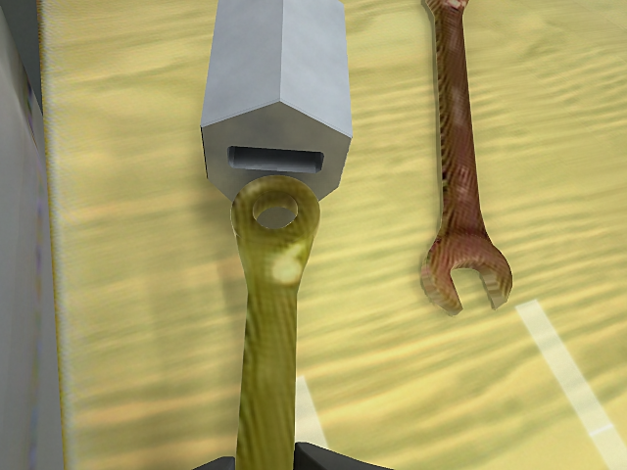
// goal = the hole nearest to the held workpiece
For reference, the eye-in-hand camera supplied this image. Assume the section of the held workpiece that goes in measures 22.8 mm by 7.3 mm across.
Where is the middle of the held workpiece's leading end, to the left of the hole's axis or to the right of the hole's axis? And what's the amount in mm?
Right, 0.7 mm
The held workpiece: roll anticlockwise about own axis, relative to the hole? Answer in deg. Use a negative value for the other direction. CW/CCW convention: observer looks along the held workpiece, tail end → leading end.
6
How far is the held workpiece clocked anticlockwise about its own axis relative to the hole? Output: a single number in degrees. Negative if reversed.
6
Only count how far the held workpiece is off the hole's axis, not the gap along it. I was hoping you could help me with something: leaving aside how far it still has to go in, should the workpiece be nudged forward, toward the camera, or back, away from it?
forward
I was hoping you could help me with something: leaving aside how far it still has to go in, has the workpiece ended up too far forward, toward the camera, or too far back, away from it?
back
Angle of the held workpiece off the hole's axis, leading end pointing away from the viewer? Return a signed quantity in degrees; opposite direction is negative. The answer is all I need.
1
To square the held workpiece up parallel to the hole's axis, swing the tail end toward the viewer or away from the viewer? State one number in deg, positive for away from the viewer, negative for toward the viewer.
1
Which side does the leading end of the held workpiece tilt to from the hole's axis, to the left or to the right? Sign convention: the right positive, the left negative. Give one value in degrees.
0
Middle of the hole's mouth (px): [275, 160]
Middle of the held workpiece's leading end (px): [277, 181]
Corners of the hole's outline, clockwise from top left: [226, 145], [325, 152], [320, 173], [228, 167]
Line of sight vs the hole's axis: 51 degrees
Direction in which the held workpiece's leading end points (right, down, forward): [-0.01, -0.86, 0.52]
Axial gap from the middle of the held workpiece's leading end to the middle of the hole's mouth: 0.5 mm
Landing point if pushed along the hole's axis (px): [277, 180]
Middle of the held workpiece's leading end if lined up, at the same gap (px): [275, 161]
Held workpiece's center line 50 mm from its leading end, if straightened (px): [271, 366]
